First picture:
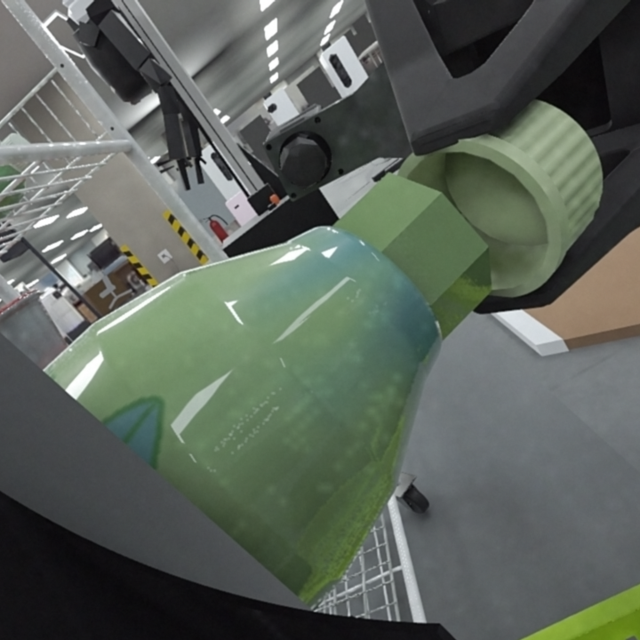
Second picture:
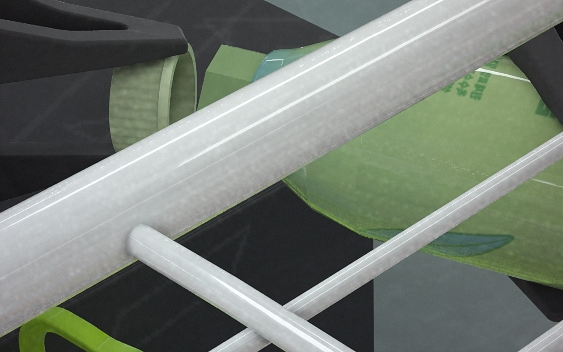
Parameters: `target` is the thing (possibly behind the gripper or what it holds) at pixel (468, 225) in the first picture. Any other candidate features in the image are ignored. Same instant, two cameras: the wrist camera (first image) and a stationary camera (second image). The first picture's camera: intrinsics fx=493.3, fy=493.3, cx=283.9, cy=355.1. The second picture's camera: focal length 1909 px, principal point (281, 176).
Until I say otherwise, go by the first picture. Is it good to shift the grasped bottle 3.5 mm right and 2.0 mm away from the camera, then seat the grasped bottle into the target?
Not yet. Tilt the grasped bottle's back end 12° toward the camera, pivoting on its leading end. Then make that move, and guide it straight in.
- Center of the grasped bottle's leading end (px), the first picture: (427, 239)
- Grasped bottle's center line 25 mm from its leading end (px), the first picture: (323, 343)
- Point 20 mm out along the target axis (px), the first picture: (400, 297)
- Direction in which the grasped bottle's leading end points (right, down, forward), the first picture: [0.71, -0.70, 0.11]
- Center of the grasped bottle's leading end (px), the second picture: (217, 92)
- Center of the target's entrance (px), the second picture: (181, 103)
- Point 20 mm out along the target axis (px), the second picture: (256, 109)
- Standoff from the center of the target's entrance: 9.6 mm
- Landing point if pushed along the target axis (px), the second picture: (181, 89)
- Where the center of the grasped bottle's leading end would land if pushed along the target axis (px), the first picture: (459, 206)

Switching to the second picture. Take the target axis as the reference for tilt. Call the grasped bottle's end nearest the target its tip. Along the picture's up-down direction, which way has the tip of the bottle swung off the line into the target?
Upward
